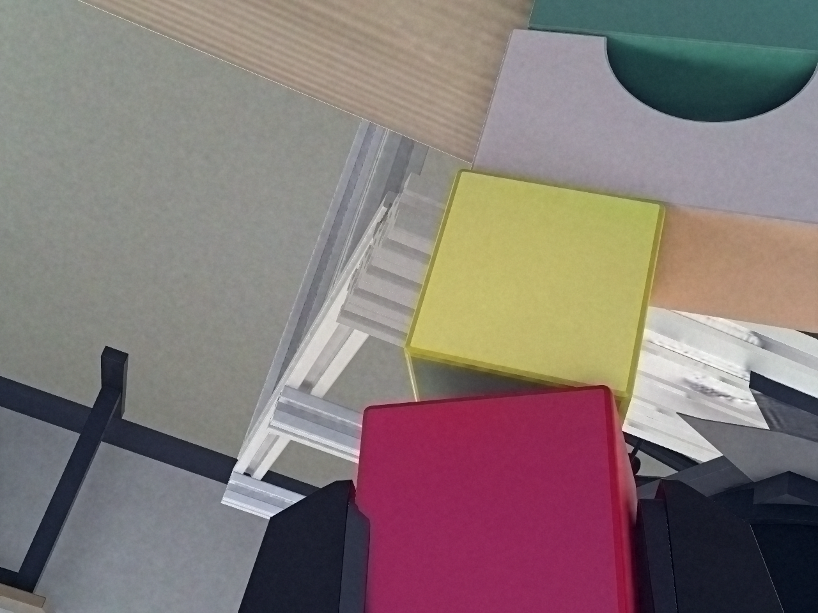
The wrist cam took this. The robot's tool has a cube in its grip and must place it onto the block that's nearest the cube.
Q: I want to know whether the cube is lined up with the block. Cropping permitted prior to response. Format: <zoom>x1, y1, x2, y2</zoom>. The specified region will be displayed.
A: <zoom>380, 160, 810, 590</zoom>
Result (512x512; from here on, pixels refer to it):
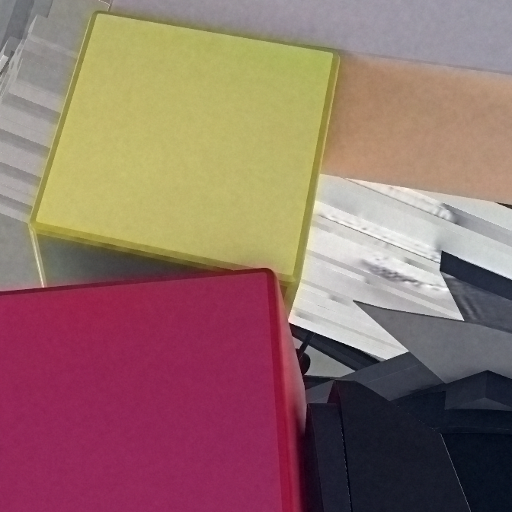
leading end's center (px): (150, 337)
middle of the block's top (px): (158, 307)
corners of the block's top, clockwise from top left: (23, 226), (301, 285), (272, 376), (46, 324)
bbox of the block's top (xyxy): [23, 226, 301, 376]
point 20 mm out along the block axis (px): (118, 475)
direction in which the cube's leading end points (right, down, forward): [0.06, -0.83, 0.55]
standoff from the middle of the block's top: 0.55 cm
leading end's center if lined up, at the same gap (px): (147, 351)
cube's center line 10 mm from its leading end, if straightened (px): (129, 424)
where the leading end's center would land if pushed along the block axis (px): (161, 292)

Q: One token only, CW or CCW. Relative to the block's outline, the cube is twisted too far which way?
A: CCW

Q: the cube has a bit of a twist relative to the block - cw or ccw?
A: ccw

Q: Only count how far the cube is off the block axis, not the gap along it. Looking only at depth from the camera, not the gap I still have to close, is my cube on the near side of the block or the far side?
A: It's on the near side.

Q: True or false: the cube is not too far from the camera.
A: True

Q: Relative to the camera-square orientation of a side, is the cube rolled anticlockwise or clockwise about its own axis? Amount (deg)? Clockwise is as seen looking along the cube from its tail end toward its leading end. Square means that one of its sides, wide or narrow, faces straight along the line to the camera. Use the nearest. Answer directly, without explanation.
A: 12° anticlockwise

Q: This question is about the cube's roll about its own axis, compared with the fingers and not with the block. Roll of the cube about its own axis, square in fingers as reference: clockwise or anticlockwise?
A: anticlockwise

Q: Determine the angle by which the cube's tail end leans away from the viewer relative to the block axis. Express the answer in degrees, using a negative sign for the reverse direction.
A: -7

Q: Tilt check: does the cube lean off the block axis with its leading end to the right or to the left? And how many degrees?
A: 12° left
